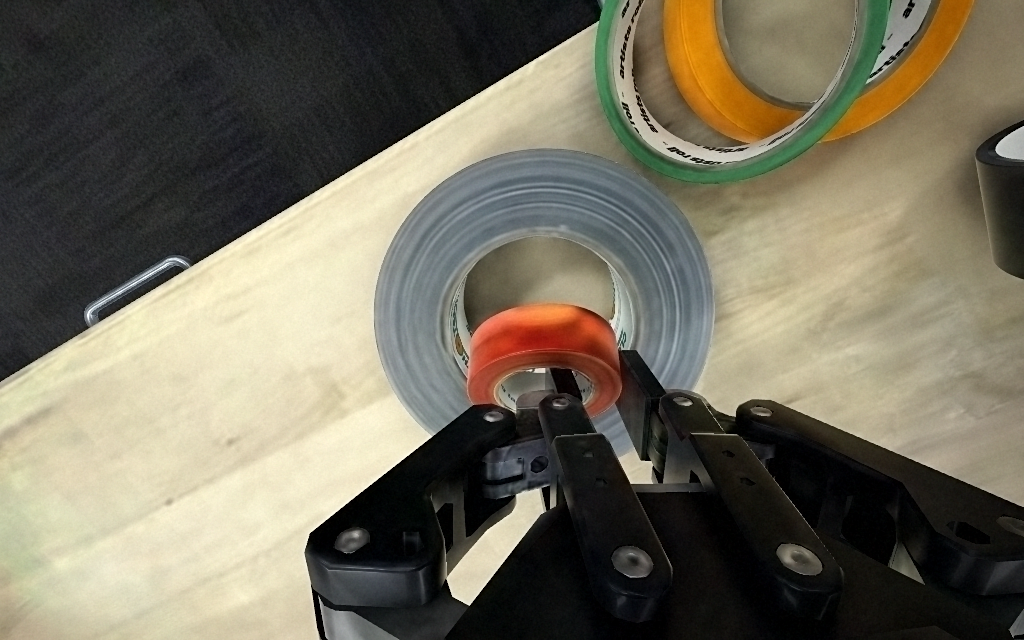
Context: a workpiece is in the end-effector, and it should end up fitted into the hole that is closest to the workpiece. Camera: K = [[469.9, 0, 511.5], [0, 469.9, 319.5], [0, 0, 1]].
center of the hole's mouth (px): x=540, y=329

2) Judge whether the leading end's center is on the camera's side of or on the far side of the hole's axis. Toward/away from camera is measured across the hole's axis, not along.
far side
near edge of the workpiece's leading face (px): x=539, y=301
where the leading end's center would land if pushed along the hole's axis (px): x=541, y=331
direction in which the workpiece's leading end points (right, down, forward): [-0.01, -0.78, 0.62]

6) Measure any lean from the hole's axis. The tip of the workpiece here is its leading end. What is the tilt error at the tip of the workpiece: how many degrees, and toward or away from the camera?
32.9° toward the camera
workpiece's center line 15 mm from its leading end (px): x=545, y=384
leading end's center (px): x=542, y=349
